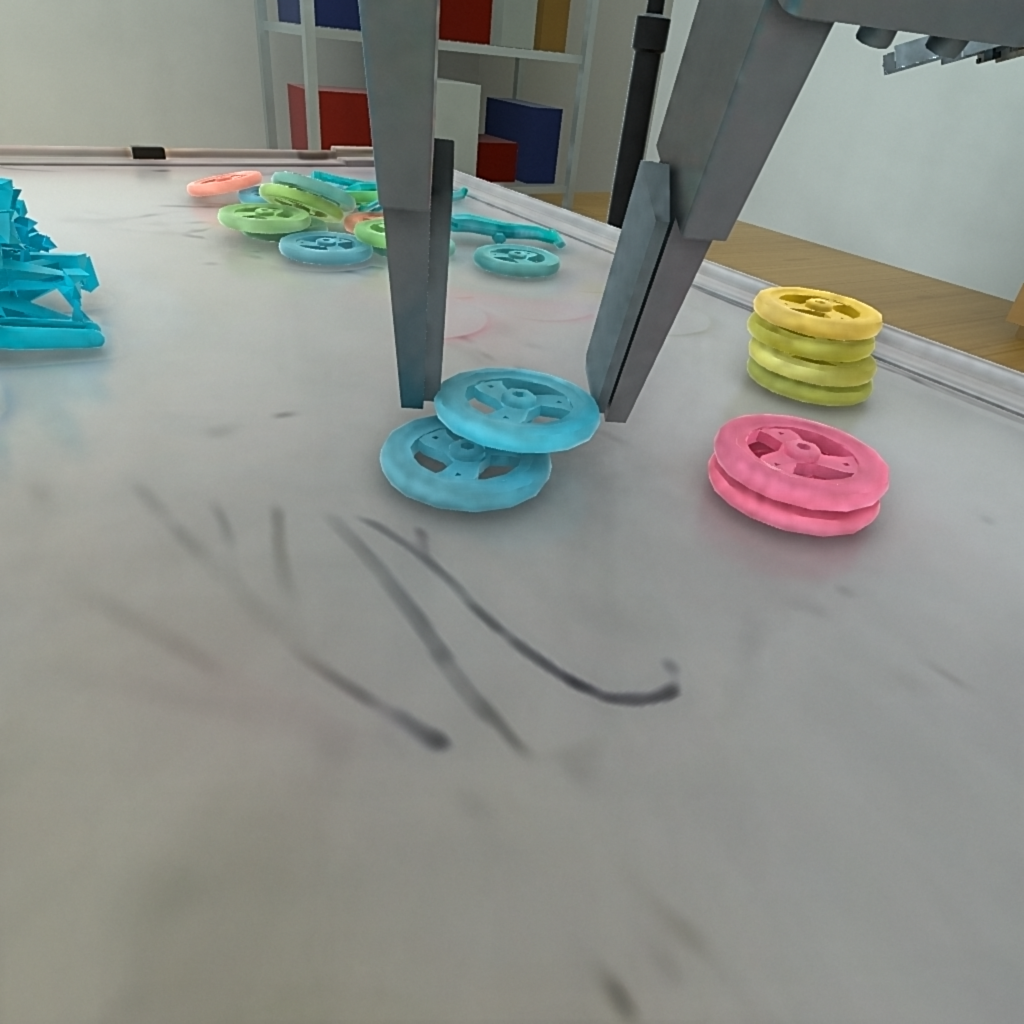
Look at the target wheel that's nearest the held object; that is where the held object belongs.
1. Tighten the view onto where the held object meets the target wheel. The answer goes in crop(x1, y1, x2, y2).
crop(350, 220, 750, 620)
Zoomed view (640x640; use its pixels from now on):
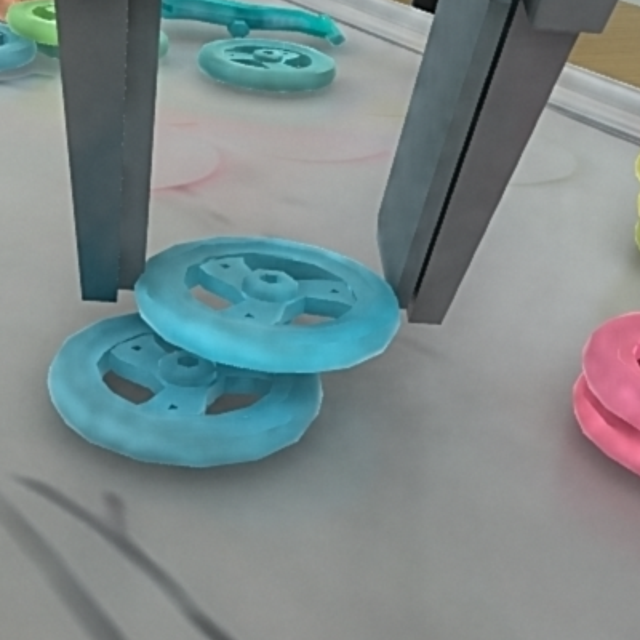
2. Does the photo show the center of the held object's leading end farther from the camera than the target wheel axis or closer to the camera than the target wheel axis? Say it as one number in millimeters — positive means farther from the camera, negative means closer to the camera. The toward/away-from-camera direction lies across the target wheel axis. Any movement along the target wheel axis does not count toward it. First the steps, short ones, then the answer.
Leading end at [265, 318], target wheel at [188, 361]
Gap along the axis ≈ 2.1 mm
Pushed straight on, it lands at [263, 335]
Its miss has a component of 33.5 px farther from the camera
Scale that way ≈ 4.05 px/mm
Offset = 33.5 / 4.05 = 8.3 mm
Final answer: 8.3
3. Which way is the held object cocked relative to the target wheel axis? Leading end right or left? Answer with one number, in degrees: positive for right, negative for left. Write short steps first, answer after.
Leading end at [265, 318]
10 mm back along its center line: [276, 237]
If it were straight, that would be at [274, 237]
The difference has a component of 1.8 px right
At about 8.94 px/mm, that's 1.8 / 8.94 = 0.2 mm
Its upper end leans asin(0.2 / 10) = 1° that way, so its leading end points left
Final answer: -1
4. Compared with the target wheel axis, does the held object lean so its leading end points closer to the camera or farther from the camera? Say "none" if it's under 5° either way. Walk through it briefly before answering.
Leading end at [265, 318]
10 mm back along its center line: [276, 237]
If it were straight, that would be at [274, 237]
The difference has a component of 0.6 px farther from the camera
At about 3.4 px/mm, that's 0.6 / 3.4 = 0.2 mm
Its upper end leans asin(0.2 / 10) = 1° that way, so its leading end points closer to the camera
Final answer: none
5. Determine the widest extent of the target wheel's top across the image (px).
268 px
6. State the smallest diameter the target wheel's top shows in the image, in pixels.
128 px
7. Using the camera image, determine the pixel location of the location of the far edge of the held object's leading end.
[266, 268]
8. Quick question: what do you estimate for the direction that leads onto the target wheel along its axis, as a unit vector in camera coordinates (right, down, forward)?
[-0.09, 0.83, 0.55]
